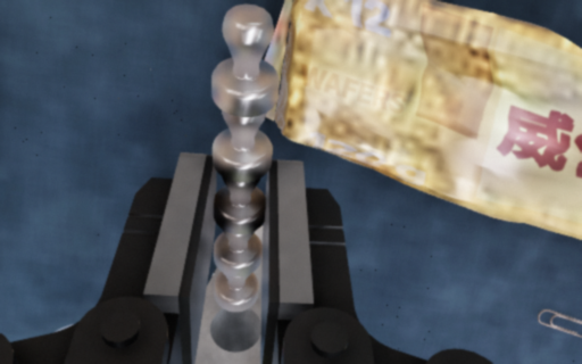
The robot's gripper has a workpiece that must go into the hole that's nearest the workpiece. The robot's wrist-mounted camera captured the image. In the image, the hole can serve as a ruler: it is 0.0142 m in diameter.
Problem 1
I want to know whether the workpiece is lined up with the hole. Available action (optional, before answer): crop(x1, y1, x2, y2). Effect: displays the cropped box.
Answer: crop(120, 134, 350, 364)
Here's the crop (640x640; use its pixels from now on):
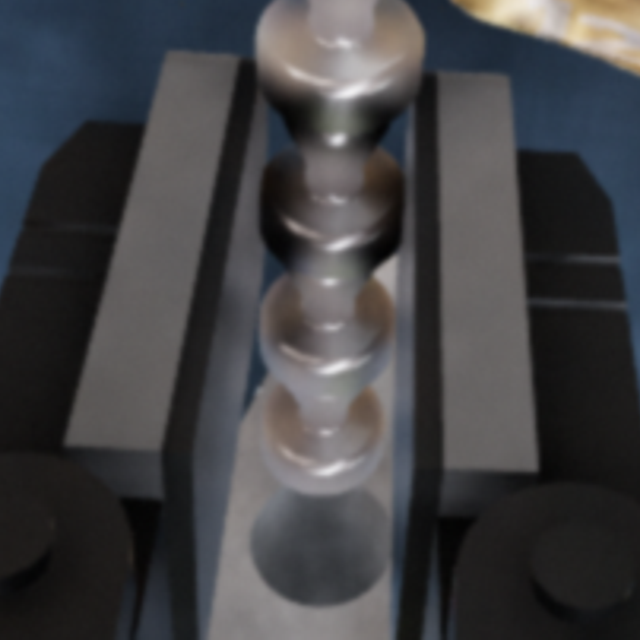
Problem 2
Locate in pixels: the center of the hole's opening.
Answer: (322, 539)
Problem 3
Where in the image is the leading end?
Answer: (322, 444)
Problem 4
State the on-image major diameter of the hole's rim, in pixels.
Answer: 143
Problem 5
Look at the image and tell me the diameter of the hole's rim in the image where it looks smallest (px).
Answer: 130
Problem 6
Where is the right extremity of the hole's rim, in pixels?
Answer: (393, 539)
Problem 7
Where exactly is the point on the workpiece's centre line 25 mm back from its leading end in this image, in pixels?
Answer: (329, 276)
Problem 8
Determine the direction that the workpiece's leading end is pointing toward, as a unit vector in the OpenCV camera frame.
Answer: [-0.10, 0.67, 0.74]
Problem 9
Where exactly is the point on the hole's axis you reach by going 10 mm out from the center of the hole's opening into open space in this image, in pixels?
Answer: (323, 489)
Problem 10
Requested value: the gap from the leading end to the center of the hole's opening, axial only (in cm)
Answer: 2.09
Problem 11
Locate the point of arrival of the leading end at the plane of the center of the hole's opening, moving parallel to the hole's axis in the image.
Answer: (319, 554)
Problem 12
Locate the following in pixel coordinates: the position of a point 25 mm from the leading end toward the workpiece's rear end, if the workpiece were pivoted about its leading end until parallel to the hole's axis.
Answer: (326, 275)
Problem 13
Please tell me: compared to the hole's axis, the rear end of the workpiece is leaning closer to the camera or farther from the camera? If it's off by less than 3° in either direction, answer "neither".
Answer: neither
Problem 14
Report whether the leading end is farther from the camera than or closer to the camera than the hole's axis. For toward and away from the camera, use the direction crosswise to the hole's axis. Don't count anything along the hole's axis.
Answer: closer
